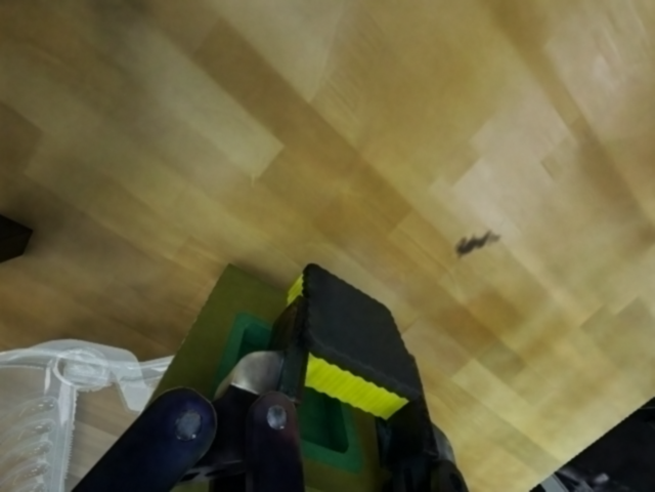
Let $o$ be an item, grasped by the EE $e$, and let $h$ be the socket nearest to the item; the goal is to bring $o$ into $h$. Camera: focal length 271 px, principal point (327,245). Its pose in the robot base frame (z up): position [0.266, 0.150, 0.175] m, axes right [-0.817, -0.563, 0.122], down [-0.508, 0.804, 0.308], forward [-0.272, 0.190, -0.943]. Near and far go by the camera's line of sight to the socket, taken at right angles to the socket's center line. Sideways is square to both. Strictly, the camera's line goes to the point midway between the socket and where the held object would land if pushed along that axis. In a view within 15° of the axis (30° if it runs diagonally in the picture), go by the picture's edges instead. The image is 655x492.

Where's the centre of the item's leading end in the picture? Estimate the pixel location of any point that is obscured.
(333,347)

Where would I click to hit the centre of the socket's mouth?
(291,378)

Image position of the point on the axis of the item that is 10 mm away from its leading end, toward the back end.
(347,333)

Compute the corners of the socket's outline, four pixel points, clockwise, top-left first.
(246,319), (331,360), (351,457), (222,410)

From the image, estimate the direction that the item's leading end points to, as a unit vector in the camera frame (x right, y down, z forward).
[-0.59, 0.74, 0.31]

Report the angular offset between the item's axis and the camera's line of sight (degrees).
57

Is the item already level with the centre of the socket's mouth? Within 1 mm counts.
no

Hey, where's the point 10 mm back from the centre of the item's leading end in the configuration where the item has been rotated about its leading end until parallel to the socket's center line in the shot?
(346,330)

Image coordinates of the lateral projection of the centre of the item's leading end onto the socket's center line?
(319,342)

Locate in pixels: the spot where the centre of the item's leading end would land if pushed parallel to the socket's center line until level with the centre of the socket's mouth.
(305,383)

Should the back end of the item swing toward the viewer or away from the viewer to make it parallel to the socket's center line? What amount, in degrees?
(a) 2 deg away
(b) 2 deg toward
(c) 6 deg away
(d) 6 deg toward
c

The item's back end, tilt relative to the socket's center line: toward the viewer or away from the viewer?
toward

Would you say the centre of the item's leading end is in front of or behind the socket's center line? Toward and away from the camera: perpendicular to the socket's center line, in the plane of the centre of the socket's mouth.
behind

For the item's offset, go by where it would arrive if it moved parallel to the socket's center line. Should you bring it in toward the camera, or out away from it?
In toward the camera

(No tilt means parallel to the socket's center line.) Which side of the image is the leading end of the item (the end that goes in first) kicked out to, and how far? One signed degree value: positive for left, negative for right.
5°

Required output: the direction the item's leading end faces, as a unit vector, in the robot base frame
[0.02, 0.99, -0.14]

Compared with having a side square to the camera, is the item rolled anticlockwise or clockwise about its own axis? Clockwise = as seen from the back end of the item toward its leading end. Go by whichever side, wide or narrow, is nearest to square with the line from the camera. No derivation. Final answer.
anticlockwise

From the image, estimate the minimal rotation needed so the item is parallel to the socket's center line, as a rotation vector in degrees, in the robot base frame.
[8, 0, 1]

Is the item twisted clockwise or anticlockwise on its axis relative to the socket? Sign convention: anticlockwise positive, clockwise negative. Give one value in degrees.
1

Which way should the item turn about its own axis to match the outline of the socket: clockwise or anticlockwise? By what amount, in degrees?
1 deg clockwise
